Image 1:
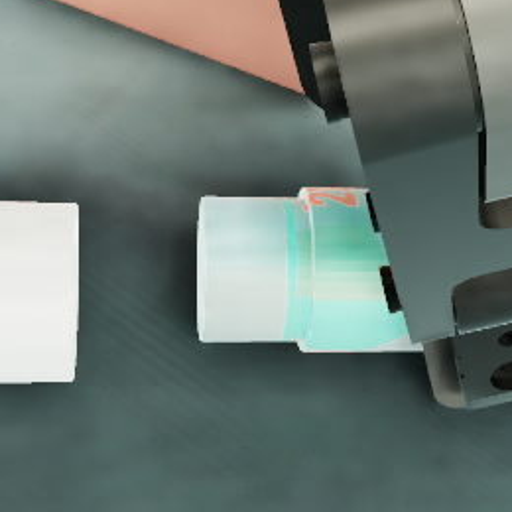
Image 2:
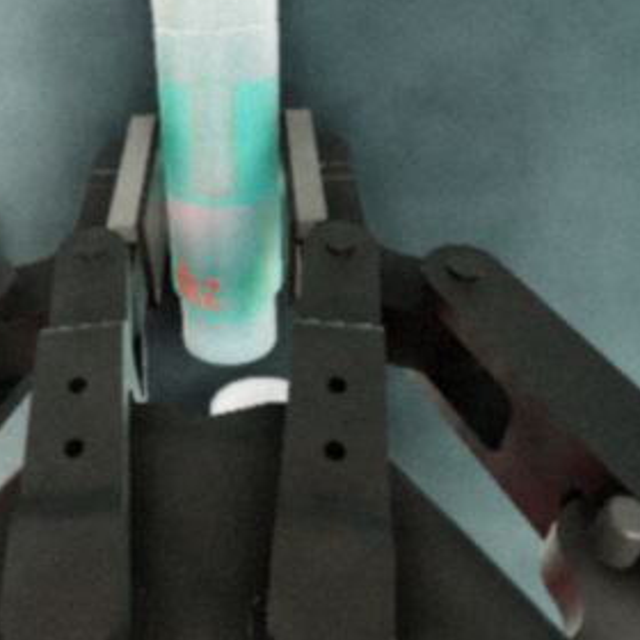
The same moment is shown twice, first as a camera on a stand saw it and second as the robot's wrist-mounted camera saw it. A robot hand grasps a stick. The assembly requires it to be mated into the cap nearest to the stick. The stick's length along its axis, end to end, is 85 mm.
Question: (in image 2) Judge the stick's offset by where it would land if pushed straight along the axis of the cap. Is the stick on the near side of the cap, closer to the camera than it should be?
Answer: No
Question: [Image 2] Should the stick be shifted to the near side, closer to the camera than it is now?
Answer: Yes
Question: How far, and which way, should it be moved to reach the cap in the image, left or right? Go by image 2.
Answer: 6.6 mm right
